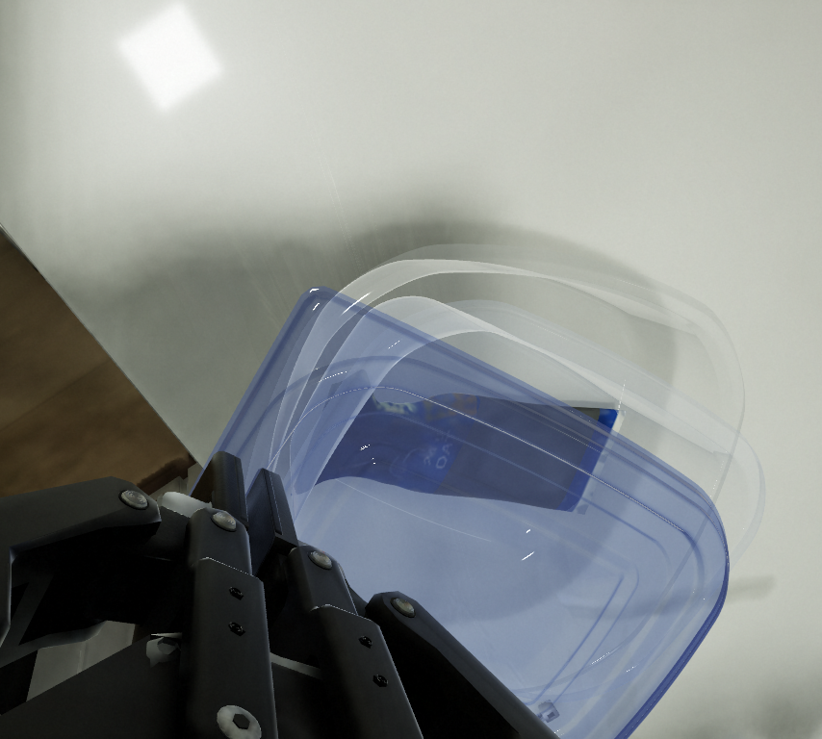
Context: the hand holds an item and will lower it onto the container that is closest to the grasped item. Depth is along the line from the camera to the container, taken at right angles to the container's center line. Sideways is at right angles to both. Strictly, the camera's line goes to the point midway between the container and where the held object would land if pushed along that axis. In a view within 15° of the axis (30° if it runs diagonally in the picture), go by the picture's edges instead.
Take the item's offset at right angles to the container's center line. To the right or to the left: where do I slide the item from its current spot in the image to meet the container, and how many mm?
To the right, 27.5 mm
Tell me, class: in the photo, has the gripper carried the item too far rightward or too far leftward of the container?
It has carried it too far leftward.
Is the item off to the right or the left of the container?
It's off to the left.
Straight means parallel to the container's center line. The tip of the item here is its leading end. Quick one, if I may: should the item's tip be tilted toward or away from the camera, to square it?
Toward
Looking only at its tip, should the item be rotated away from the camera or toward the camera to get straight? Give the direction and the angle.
Toward the camera, 6°
